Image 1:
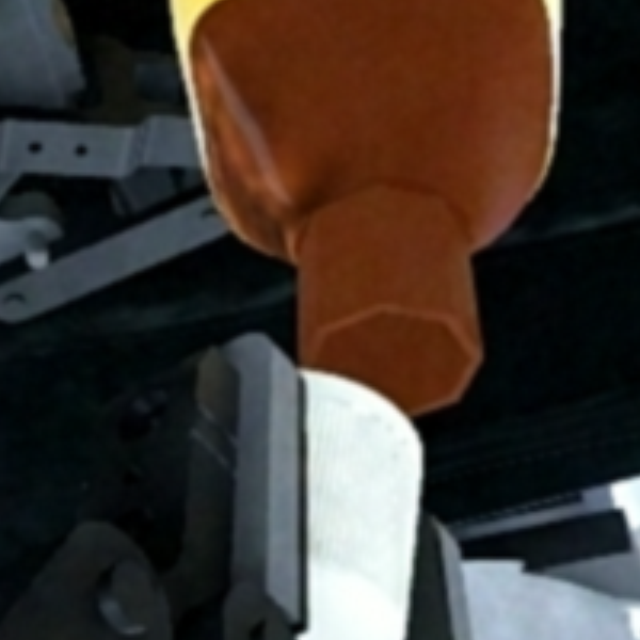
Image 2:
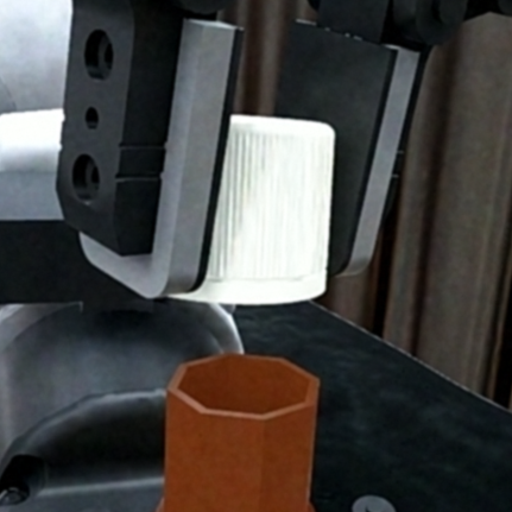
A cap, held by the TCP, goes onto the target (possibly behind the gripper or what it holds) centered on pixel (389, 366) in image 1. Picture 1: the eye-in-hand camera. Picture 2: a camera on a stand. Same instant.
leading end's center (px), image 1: (303, 447)
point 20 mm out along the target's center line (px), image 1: (397, 494)
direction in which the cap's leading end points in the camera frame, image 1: [0.19, -0.74, 0.64]
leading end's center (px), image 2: (231, 284)
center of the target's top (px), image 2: (245, 383)
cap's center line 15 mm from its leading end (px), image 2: (235, 187)
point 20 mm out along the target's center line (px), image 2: (252, 256)
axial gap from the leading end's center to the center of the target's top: 12 mm
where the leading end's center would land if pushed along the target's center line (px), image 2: (228, 353)
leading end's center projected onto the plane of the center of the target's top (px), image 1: (302, 374)

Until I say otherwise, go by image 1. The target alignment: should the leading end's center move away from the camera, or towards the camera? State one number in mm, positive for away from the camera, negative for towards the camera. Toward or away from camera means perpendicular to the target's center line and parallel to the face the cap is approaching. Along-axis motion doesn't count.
-1

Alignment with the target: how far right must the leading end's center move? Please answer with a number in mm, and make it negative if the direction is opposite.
11

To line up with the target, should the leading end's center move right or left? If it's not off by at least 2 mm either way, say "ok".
right

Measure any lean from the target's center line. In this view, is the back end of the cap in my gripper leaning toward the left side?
Yes

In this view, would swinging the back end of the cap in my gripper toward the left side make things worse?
Yes

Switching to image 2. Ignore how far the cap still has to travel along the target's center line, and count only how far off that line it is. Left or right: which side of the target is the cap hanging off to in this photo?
left

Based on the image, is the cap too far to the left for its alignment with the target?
Yes
